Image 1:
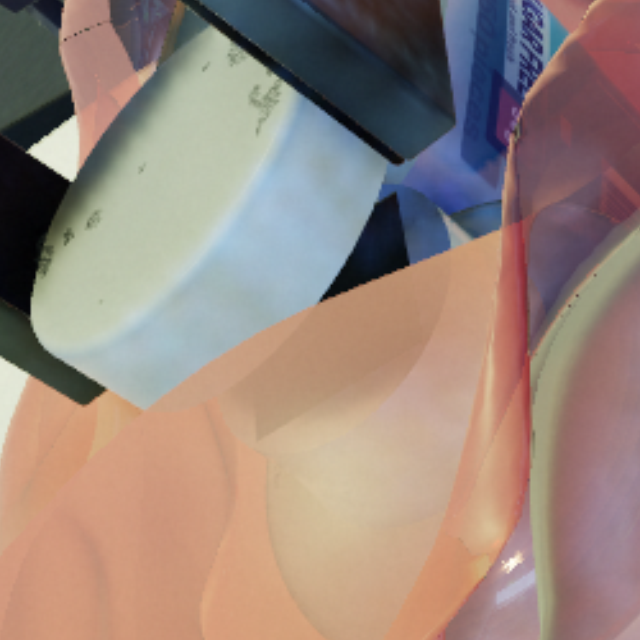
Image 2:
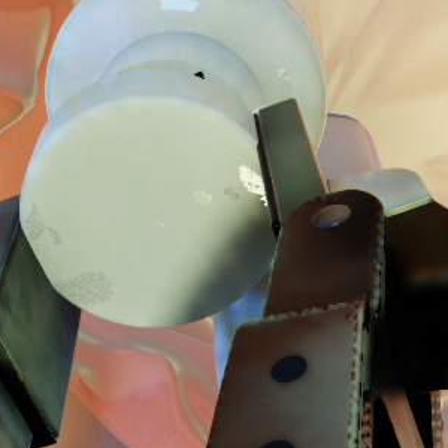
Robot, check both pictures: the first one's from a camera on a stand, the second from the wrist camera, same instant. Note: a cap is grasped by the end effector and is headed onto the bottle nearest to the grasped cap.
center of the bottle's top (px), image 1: [328, 312]
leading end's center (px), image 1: [246, 229]
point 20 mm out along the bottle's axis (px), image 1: [194, 209]
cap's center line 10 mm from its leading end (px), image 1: [169, 173]
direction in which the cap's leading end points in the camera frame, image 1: [0.71, 0.57, 0.41]
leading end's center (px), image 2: [154, 186]
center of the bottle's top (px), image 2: [168, 146]
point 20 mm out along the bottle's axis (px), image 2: [151, 194]
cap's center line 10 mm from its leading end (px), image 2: [152, 216]
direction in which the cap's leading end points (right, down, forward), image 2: [-0.02, -0.45, 0.89]
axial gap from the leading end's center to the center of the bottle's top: 13.7 mm
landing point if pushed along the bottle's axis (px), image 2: [165, 155]
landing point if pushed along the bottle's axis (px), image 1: [335, 298]

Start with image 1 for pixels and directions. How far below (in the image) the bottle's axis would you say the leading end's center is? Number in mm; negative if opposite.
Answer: -1.6

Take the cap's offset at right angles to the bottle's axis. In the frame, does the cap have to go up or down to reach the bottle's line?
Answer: It has to go down in the frame.

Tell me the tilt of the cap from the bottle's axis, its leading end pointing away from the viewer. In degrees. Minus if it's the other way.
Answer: -7

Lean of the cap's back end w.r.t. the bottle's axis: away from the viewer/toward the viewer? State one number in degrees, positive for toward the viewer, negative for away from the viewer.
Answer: -7
